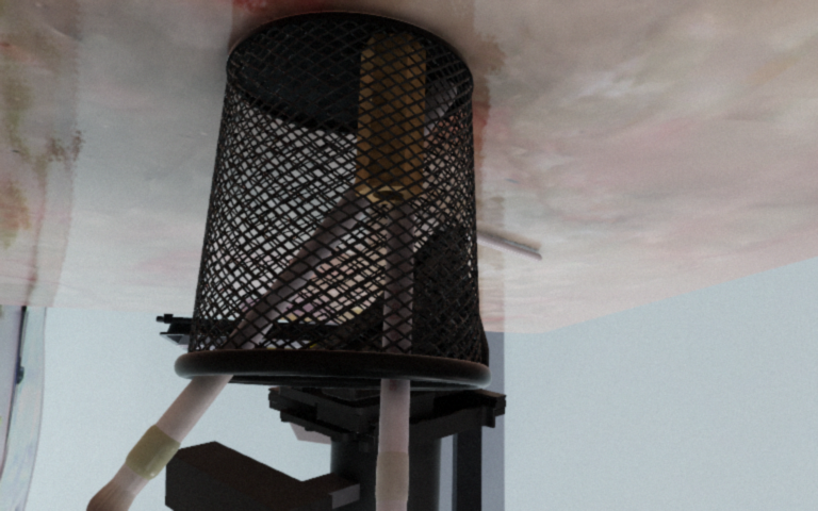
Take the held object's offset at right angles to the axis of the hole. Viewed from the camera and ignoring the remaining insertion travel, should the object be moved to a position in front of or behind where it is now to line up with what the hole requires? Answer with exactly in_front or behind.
in_front

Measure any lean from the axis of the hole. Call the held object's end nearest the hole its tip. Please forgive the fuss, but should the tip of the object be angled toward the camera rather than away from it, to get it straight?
Yes

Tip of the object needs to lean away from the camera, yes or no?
No

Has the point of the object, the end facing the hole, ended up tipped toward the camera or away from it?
Away from it

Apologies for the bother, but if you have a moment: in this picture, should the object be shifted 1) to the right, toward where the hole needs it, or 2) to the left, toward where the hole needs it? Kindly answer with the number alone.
2

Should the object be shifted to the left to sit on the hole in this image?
Yes
